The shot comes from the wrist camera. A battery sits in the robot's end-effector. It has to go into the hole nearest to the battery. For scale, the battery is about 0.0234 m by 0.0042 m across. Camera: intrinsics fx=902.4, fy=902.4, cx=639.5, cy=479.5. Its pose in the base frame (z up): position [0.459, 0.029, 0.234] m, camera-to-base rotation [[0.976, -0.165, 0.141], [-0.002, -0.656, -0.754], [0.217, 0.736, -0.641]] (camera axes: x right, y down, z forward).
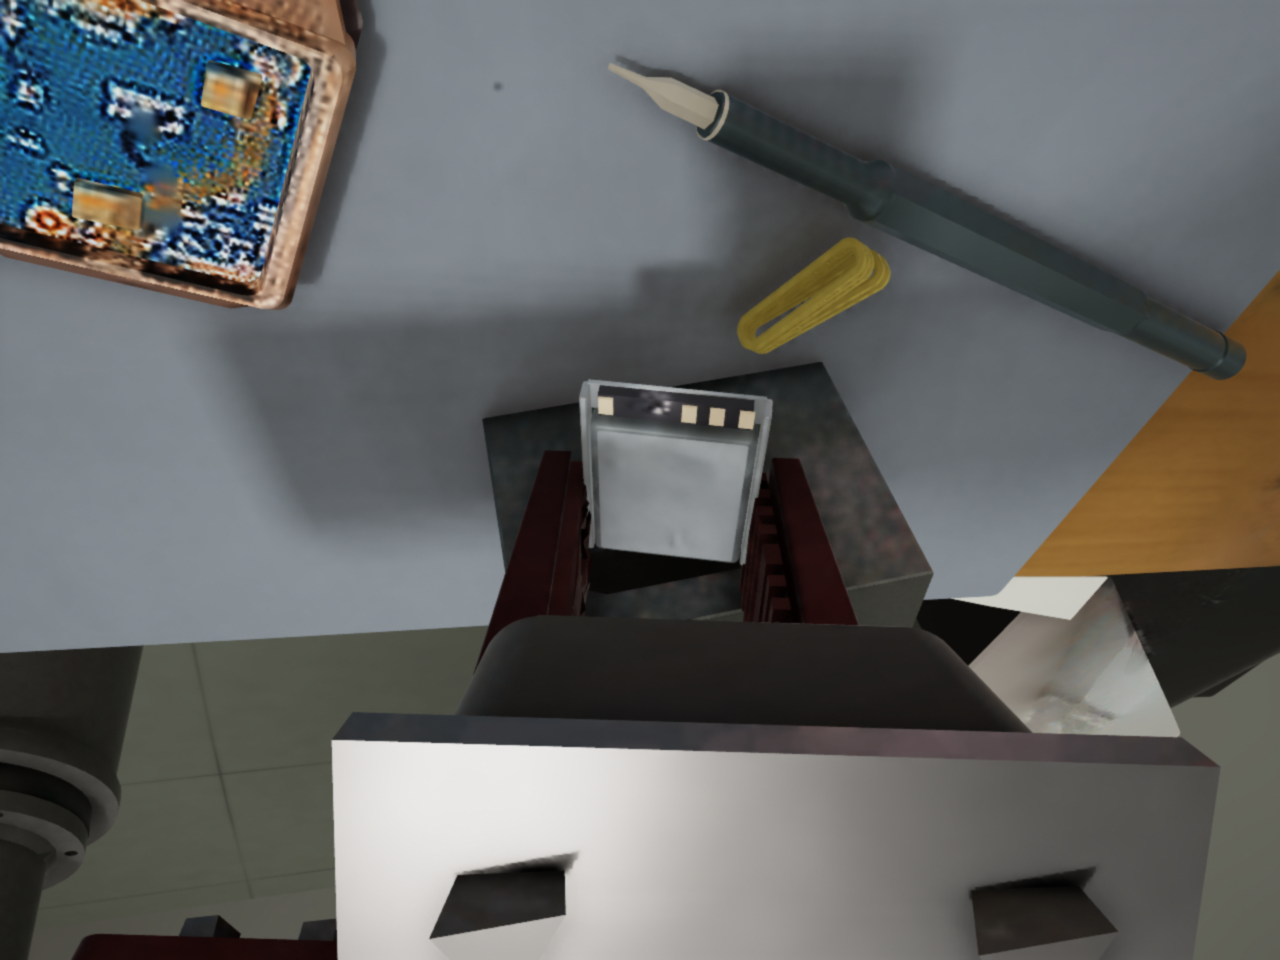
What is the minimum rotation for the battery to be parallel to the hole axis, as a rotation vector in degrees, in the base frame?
[0, 0, 2]

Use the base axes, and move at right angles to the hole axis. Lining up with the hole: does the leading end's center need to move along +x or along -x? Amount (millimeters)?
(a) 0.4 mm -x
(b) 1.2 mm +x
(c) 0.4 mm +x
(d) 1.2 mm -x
b

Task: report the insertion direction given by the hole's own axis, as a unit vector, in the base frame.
[0.02, -1.00, 0.00]

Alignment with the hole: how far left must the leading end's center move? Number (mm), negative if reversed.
-0.3

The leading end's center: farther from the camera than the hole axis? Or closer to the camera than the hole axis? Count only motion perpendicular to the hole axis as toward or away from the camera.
closer

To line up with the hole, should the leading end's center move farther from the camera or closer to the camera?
farther

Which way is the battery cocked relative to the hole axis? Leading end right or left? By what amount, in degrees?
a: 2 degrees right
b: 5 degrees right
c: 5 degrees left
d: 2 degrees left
d

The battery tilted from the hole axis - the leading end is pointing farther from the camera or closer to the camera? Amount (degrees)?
0 degrees

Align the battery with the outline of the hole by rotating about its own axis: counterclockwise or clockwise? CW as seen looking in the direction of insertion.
counterclockwise

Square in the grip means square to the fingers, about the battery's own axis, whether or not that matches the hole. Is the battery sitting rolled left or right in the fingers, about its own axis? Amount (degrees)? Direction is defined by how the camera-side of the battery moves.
left, 6 degrees

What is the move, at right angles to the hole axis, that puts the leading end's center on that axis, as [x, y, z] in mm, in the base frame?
[1.2, 0.0, -3.6]

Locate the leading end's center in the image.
(667, 550)

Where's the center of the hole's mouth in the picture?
(668, 559)

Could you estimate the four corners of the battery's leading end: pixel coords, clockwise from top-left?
(590, 531), (747, 548), (746, 570), (586, 552)

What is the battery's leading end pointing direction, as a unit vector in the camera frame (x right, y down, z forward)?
[-0.01, 0.65, 0.76]

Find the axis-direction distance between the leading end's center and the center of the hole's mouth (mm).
7.5 mm

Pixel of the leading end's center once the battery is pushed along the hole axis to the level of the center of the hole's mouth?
(666, 579)

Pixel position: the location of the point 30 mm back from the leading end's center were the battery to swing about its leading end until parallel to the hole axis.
(667, 404)
